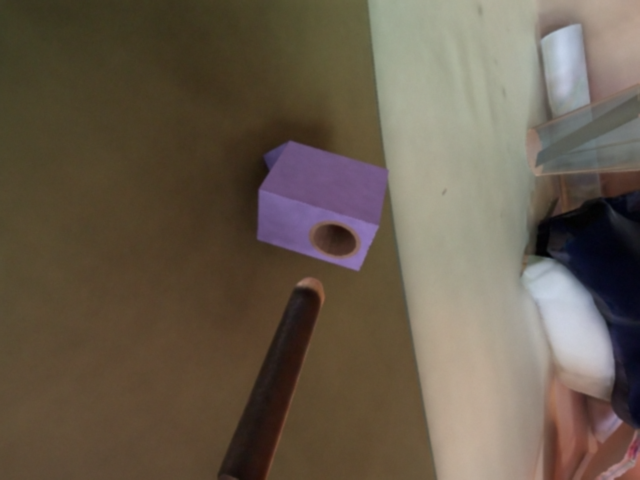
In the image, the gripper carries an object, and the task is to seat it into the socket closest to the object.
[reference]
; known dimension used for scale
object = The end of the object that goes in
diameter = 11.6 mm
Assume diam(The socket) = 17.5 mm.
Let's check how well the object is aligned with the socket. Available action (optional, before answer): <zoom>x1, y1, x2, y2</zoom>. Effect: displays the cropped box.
<zoom>220, 200, 430, 410</zoom>
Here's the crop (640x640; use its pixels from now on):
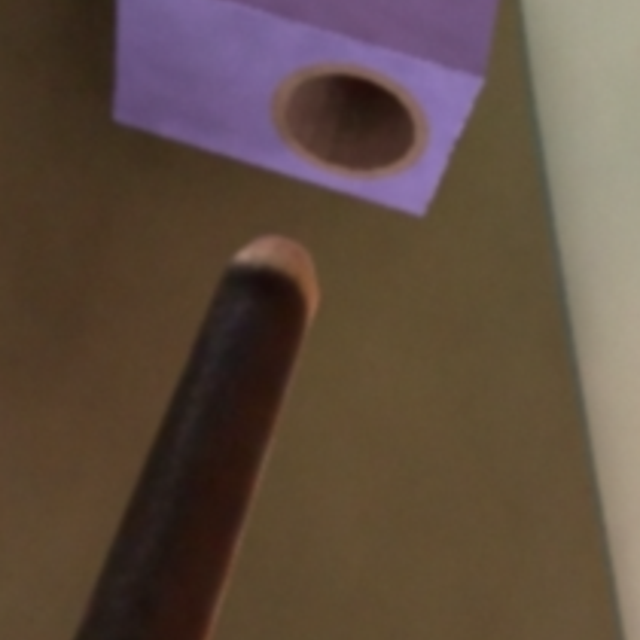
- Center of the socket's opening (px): (348, 124)
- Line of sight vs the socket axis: 47.2°
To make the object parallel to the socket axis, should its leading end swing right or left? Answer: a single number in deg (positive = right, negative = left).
-1.3
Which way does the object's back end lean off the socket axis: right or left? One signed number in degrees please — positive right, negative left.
-1.3
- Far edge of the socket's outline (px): (334, 166)
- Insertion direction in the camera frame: [0.25, -0.70, 0.67]
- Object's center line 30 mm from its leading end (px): (193, 493)
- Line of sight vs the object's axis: 55.8°
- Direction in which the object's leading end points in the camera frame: [0.27, -0.69, 0.67]
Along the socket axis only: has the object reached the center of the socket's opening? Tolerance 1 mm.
No
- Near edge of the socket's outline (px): (364, 77)
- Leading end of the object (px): (280, 255)
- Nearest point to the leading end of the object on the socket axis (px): (313, 239)
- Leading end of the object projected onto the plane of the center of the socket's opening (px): (318, 142)
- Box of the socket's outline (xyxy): [283, 73, 415, 170]
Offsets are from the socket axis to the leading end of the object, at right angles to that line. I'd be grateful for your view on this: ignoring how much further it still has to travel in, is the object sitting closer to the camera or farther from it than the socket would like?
farther
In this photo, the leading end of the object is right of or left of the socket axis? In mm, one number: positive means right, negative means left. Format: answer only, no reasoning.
-3.0
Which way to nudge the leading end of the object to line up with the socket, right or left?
Right
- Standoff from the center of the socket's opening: 18.9 mm
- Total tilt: 1.3°
